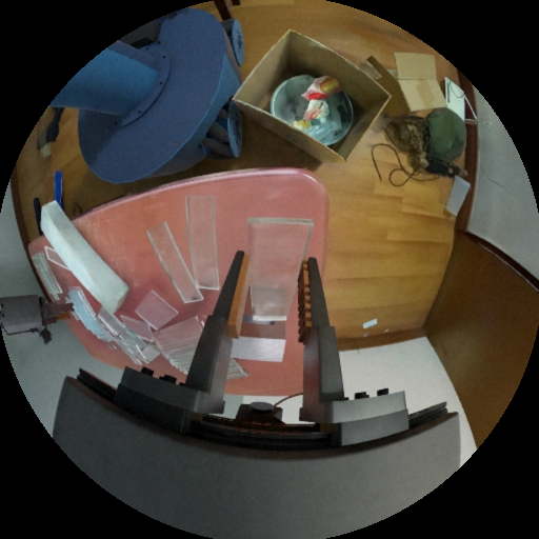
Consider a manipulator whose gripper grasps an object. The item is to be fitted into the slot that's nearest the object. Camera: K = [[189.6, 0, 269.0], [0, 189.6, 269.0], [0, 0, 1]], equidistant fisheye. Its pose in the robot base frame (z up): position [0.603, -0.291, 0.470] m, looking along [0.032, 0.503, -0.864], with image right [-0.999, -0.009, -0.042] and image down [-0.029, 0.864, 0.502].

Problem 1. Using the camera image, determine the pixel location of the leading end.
(269, 318)
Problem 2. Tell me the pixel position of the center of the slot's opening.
(255, 319)
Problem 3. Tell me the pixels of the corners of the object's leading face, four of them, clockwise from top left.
(253, 316), (286, 316), (286, 320), (252, 320)
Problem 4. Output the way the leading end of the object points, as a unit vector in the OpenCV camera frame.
[-0.04, 0.62, 0.78]
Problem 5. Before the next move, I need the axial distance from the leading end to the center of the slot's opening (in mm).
3.2 mm
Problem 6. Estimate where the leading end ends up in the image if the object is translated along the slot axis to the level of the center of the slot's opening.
(269, 321)
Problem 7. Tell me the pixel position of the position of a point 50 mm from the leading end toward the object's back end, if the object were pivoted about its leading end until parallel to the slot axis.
(273, 261)
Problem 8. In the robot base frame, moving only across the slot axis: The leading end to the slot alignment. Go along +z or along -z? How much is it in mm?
-z, 0.9 mm
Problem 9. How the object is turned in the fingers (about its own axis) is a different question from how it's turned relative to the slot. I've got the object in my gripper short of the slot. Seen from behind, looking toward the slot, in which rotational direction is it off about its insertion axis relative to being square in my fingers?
Counter-clockwise
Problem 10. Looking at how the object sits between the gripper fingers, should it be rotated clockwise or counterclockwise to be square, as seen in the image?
Clockwise
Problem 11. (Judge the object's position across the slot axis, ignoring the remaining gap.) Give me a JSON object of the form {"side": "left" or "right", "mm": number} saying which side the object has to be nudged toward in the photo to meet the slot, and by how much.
{"side": "left", "mm": 11.2}
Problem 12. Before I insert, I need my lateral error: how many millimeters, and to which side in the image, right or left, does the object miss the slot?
11.2 mm, right
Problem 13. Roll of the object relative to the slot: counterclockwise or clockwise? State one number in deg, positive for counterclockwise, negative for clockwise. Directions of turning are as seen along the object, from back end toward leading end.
5
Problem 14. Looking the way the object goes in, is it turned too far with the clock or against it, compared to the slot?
Against it
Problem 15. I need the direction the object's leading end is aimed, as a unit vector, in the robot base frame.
[0.05, 0.93, -0.37]
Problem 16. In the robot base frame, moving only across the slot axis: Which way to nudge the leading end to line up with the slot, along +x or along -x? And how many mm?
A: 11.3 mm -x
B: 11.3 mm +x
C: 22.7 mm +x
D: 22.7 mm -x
B
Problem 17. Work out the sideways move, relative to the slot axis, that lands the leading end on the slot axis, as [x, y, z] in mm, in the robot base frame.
[11.3, -0.4, -0.9]
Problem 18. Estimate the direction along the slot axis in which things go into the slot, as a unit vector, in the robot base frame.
[0.04, 1.00, 0.00]
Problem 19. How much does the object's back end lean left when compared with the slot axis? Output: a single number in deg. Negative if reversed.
0
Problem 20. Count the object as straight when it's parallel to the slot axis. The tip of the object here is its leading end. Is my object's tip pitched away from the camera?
Yes.
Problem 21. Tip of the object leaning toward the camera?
No
